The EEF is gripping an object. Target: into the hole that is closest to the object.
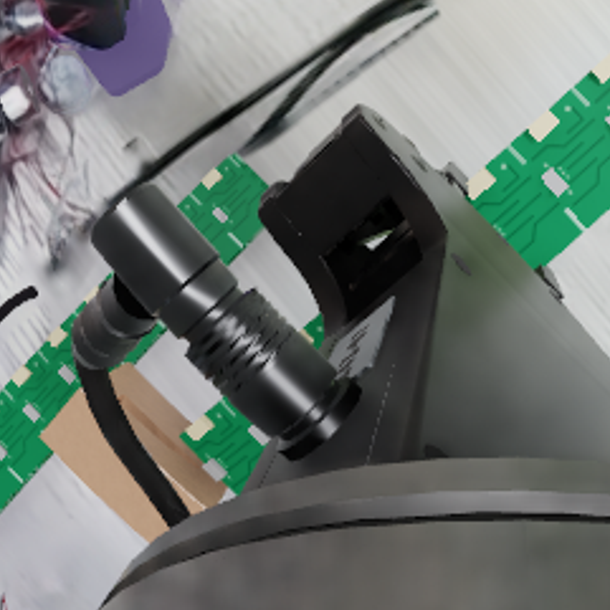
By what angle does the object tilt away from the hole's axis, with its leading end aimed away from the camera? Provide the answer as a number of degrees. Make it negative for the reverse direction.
13
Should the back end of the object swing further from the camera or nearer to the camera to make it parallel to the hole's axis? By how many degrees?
13° further
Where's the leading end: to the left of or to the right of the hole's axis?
Right
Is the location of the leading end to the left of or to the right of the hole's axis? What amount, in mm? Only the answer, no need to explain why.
20.2 mm right
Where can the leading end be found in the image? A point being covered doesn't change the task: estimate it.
[211, 472]
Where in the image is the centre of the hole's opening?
[158, 434]
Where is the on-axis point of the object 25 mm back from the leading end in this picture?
[261, 432]
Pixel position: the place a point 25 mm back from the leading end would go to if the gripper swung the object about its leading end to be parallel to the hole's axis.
[261, 421]
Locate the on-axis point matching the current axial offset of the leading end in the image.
[164, 428]
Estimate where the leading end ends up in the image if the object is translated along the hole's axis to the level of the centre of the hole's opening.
[205, 478]
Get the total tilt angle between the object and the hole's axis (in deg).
13
